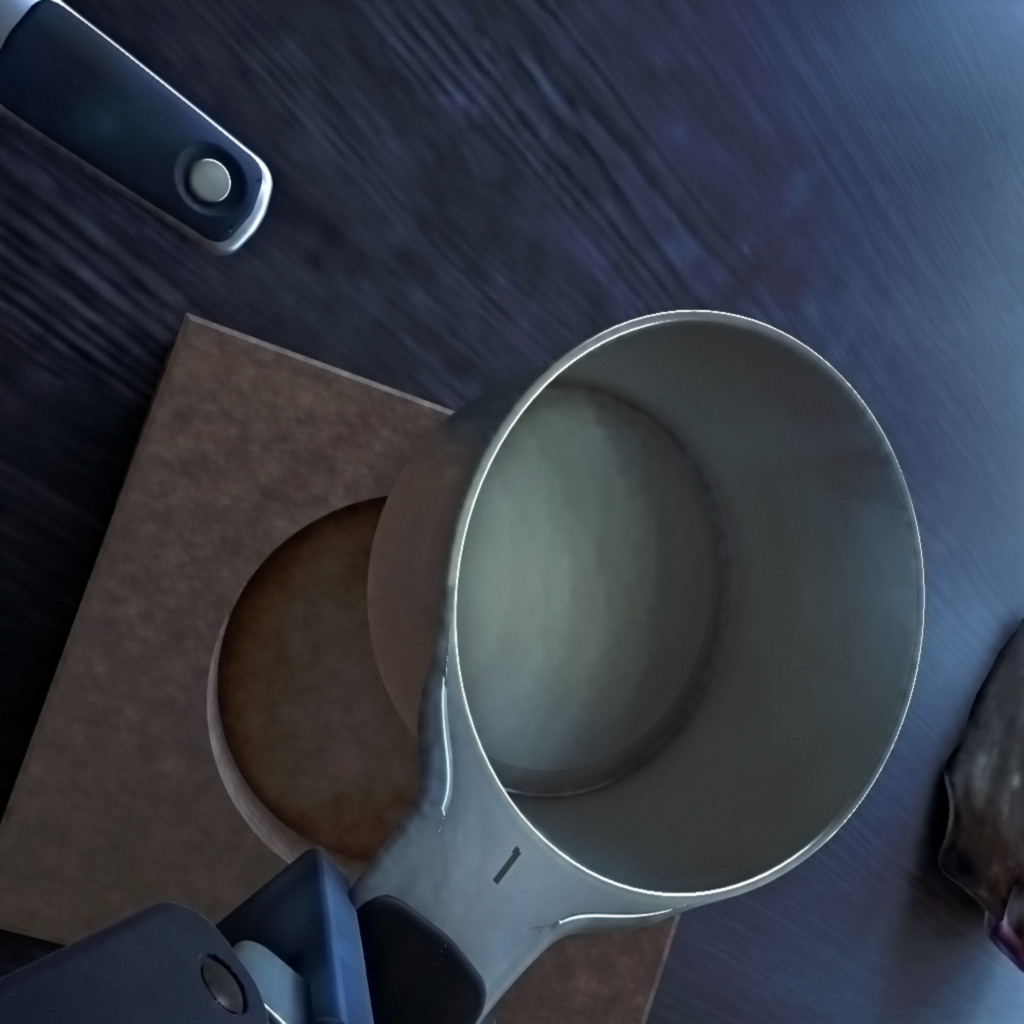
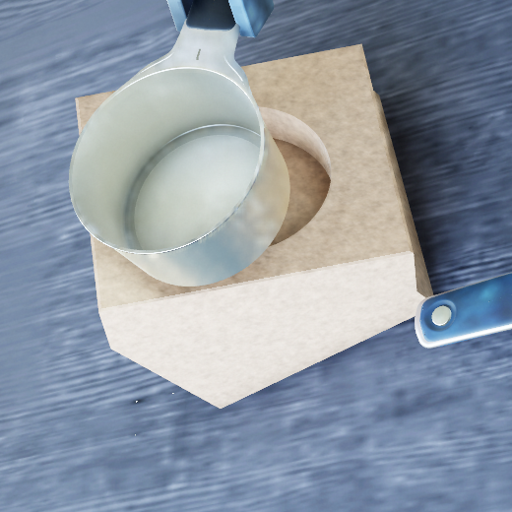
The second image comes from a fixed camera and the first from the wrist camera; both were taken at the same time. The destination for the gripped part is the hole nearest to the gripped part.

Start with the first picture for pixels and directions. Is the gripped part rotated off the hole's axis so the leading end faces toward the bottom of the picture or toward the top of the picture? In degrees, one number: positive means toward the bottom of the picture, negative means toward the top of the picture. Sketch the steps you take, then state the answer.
Leading end at (563, 588)
30 mm back along its center line: (657, 598)
If it were straight, that would be at (608, 602)
The difference has a component of 2.8 px toward the top of the picture
At about 6.27 px/mm, that's 2.8 / 6.27 = 0.4 mm
Its tail end leans asin(0.4 / 30) = 1° that way, so its leading end points toward the bottom of the picture
Final answer: 1

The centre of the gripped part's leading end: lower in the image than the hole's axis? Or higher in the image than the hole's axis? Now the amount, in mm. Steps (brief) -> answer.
Leading end at (563, 588), hole at (417, 696)
Gap along the axis ≈ 24.6 mm
Pushed straight in, it lands at (535, 579)
Its miss has a component of 114.1 px toward the top of the picture
Scale that way ≈ 4.82 px/mm
Offset = 114.1 / 4.82 = 23.7 mm
Final answer: higher, 23.7 mm

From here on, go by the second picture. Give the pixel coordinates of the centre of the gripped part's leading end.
(206, 204)

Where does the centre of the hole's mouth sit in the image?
(239, 177)

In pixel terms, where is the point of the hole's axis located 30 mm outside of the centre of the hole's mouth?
(230, 136)

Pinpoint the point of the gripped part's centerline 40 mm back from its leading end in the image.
(169, 162)

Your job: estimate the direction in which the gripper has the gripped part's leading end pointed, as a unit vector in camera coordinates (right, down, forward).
[0.36, 0.45, 0.81]

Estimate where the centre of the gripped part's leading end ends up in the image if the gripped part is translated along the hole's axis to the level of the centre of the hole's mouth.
(213, 237)
